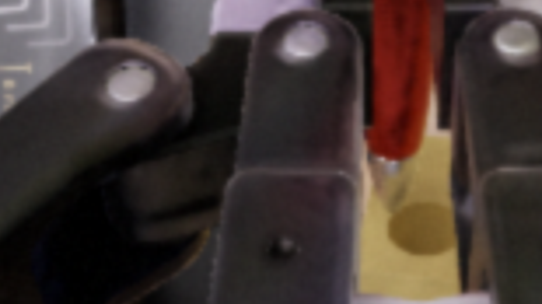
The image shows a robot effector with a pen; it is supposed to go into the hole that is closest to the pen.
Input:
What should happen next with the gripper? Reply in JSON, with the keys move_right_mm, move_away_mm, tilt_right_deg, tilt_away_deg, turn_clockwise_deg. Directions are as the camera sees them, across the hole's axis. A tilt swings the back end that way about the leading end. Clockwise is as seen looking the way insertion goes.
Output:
{"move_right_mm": 5.7, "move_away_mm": -2.7, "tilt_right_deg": -1, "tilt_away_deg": 2, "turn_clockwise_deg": 0}
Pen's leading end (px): [392, 206]
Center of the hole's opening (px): [425, 228]
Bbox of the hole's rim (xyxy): [386, 202, 463, 255]
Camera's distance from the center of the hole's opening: 20.0 cm
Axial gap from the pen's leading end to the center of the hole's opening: 2.5 mm
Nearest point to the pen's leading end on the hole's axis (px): [425, 217]
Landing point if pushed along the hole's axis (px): [392, 217]
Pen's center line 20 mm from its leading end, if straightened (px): [393, 116]
